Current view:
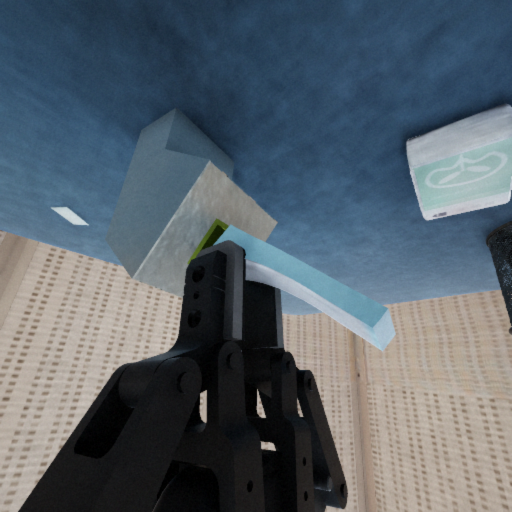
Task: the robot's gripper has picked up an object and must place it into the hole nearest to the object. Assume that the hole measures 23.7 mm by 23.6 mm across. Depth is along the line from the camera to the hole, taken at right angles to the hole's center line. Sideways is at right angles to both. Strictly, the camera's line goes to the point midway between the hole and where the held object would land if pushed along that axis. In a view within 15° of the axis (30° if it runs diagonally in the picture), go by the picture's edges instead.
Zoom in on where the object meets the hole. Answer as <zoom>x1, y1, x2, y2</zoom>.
<zoom>70, 100, 320, 350</zoom>
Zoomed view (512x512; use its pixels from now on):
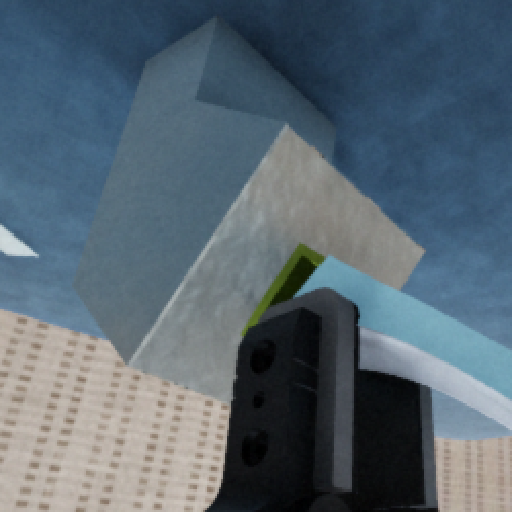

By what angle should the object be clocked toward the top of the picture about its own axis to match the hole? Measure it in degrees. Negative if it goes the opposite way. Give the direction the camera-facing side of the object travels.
-14

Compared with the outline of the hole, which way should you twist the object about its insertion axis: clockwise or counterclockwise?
Twist it counterclockwise.

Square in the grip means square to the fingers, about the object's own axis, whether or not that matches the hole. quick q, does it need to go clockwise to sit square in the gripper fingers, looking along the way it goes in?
no

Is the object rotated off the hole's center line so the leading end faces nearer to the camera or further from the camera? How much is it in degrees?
nearer, 1°

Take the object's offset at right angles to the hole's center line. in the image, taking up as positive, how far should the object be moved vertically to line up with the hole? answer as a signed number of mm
-2.3 mm

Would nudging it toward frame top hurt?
Yes

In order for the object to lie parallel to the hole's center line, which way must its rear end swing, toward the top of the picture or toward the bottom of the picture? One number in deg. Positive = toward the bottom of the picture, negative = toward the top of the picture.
1

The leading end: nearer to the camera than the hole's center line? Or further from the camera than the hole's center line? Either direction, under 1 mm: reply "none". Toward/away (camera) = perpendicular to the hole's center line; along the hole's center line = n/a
nearer

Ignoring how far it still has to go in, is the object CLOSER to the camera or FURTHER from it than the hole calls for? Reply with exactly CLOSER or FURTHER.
CLOSER

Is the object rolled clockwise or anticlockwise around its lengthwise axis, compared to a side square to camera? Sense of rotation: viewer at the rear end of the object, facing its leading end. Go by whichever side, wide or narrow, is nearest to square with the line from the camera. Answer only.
clockwise
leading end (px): x=325, y=308
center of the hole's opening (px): x=311, y=311
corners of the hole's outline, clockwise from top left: x=305, y=249, x=364, y=292, x=317, y=366, x=251, y=332
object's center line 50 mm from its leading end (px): x=492, y=407
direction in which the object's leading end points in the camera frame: [-0.63, -0.35, 0.70]
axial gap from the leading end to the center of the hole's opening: 0.0118 m
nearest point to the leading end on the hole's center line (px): x=337, y=328
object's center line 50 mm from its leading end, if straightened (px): x=486, y=413
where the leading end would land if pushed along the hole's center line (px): x=299, y=291
